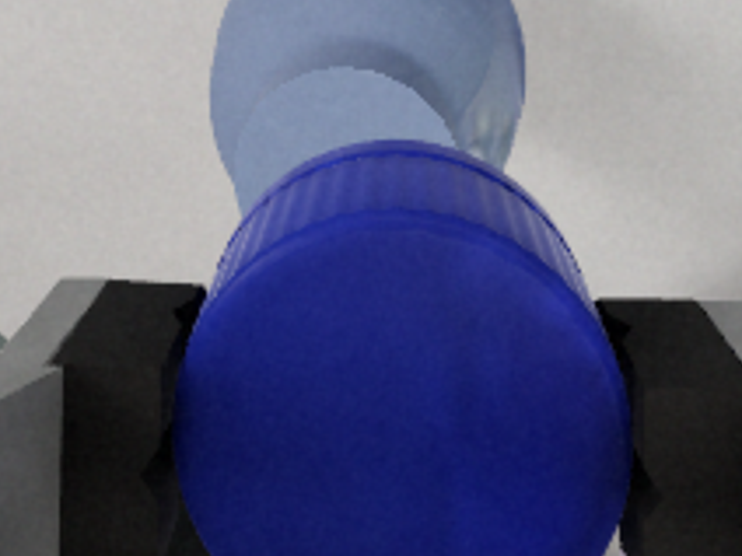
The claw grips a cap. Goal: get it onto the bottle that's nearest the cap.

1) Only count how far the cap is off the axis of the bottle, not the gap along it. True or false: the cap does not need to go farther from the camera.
True
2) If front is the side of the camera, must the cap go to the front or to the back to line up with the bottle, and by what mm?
To the front, 1.5 mm.
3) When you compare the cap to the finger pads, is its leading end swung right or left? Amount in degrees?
1 degree right
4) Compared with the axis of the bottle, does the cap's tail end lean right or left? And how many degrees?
0 degrees
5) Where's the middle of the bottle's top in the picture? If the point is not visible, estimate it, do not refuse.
(347, 182)
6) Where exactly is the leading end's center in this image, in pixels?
(397, 325)
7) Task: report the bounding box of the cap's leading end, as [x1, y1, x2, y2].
[211, 137, 588, 515]
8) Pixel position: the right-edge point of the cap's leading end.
(588, 347)
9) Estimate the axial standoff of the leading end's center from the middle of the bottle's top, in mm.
32.6
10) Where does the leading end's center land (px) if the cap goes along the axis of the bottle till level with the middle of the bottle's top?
(398, 198)
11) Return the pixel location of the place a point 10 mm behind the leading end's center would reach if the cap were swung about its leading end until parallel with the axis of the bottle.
(397, 386)
